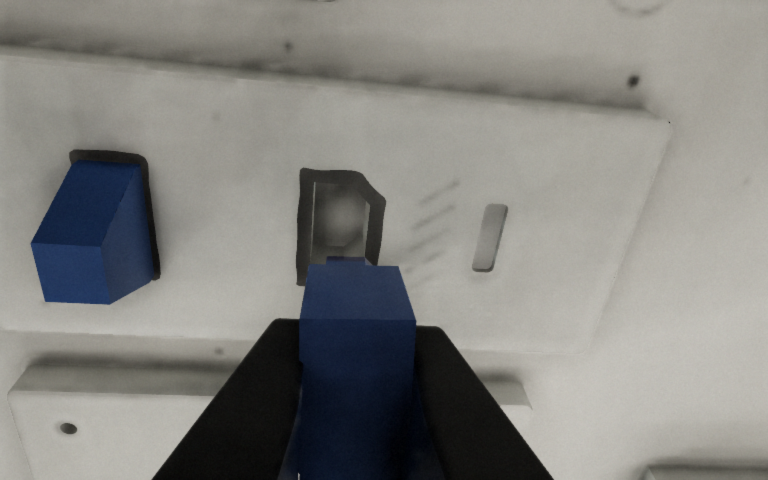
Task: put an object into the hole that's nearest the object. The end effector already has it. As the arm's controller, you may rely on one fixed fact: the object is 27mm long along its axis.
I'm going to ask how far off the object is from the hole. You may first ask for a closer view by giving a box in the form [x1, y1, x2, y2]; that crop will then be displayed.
[170, 60, 590, 480]
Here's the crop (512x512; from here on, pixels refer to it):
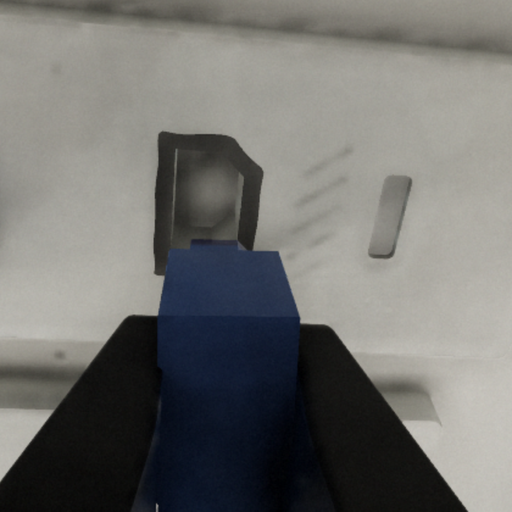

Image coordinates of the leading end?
(220, 301)

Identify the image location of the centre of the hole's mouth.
(206, 210)

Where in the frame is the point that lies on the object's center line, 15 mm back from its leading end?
(222, 358)

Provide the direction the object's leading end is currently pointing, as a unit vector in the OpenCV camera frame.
[-0.08, -0.28, 0.96]

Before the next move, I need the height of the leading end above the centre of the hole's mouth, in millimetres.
14.5

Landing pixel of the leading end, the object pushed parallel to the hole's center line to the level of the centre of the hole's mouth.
(219, 244)

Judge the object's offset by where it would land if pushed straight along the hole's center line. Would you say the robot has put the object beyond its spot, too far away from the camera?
Yes

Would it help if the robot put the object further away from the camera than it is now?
No

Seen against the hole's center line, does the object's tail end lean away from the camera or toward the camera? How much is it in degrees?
12° toward

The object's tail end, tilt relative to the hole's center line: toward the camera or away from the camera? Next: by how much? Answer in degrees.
12° toward

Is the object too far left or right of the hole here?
right

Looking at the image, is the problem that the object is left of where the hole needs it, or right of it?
It's right of it.

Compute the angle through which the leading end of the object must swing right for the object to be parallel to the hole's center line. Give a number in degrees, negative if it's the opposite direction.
0

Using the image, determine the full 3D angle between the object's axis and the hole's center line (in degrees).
12
